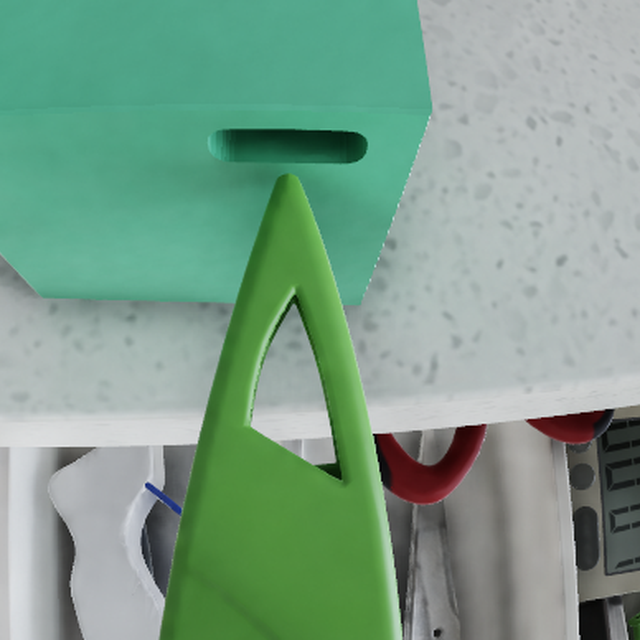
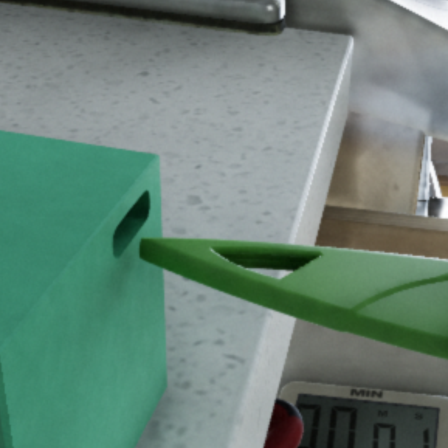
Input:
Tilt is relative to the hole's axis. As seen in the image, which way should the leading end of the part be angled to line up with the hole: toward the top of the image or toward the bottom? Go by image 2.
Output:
bottom

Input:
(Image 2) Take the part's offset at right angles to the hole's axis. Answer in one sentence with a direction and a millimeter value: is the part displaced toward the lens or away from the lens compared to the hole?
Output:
It is displaced 3.1 mm away from the lens.

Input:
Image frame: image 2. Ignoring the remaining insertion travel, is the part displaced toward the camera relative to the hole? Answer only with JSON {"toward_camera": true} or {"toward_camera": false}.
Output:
{"toward_camera": false}

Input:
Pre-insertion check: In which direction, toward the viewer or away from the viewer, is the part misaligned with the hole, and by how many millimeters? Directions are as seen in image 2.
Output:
Away from the viewer, 3.1 mm

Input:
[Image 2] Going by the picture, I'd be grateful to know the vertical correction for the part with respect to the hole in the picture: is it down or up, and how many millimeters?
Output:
Up, 3.9 mm

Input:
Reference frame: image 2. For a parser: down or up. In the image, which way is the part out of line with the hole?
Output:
down

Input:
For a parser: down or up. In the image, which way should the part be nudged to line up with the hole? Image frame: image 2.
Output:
up

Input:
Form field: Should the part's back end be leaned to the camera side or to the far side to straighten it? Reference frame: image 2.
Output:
The back end should be leaned 2° to the camera side.
